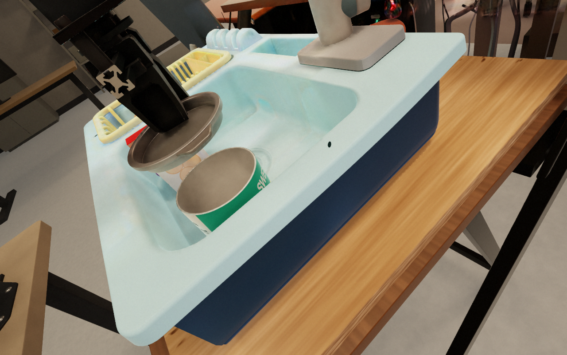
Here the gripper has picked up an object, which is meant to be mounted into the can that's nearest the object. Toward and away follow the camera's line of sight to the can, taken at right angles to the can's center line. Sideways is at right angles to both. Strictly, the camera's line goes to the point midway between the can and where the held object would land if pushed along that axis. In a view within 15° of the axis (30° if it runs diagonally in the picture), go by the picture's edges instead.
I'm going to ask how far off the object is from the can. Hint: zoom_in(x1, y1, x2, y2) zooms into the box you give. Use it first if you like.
zoom_in(140, 70, 320, 250)
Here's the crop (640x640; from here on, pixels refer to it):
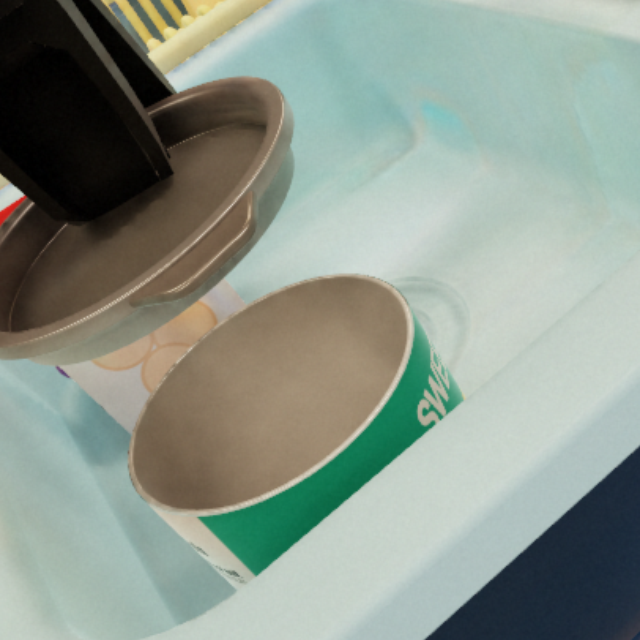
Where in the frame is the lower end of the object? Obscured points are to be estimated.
(153, 239)
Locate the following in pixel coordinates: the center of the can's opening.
(267, 382)
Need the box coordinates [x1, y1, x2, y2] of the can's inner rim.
[132, 276, 406, 509]
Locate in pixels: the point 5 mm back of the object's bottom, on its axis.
(133, 217)
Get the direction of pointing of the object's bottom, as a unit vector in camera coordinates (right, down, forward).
[0.42, 0.63, 0.65]
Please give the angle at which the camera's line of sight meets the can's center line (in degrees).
58
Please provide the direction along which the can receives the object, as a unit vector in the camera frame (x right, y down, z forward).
[0.37, 0.67, 0.64]
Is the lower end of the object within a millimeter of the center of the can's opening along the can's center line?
No
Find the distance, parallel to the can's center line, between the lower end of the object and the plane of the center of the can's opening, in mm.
34.6 mm
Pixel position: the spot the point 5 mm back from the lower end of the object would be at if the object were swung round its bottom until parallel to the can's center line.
(134, 215)
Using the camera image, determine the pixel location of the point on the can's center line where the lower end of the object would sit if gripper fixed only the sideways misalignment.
(154, 240)
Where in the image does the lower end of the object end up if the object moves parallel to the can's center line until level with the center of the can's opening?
(266, 381)
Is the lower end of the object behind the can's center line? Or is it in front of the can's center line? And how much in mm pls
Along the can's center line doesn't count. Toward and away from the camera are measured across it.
0.4 mm behind
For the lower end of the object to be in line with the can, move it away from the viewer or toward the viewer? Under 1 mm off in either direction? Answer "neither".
neither
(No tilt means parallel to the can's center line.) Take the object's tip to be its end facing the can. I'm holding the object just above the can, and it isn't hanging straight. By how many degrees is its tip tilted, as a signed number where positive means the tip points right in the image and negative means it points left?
3°
